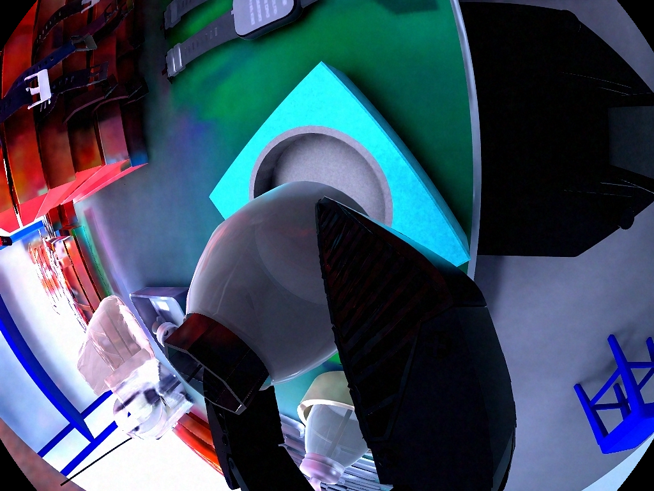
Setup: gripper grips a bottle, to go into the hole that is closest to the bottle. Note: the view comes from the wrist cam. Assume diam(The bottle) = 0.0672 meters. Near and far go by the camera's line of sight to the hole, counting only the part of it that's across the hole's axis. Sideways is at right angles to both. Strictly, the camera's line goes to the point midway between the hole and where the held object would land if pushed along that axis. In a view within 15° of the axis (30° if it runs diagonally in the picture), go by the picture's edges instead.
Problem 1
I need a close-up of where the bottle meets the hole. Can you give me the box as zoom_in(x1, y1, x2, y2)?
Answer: zoom_in(140, 60, 520, 440)
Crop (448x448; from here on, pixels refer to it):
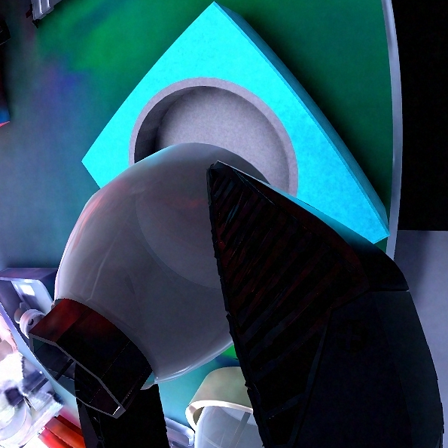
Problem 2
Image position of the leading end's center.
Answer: [205, 222]
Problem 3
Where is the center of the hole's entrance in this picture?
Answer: [202, 173]
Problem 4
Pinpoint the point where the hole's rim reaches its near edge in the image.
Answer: [269, 120]
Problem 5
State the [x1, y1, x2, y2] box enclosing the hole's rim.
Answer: [134, 86, 289, 250]
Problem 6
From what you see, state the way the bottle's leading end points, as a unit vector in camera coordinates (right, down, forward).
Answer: [0.35, -0.45, 0.82]
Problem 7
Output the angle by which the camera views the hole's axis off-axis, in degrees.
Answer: 32°
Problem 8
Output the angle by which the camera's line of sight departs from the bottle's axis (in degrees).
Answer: 37°
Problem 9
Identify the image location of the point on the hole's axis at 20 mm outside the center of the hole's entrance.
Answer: [176, 190]
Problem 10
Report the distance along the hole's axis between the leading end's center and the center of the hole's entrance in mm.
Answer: 4.8 mm
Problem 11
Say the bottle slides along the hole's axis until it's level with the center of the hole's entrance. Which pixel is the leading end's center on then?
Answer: [210, 218]
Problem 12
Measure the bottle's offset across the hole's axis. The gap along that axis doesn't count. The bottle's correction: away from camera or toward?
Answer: Toward the camera.
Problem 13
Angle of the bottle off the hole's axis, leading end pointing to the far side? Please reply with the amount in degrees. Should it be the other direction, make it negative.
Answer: 0
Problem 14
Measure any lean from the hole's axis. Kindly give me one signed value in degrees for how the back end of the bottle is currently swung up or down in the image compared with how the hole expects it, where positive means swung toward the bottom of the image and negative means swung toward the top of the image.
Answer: +4°
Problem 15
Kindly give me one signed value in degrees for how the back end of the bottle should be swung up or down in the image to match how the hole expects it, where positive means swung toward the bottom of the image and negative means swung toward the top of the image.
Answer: -4°
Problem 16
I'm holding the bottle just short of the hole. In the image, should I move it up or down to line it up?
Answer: up
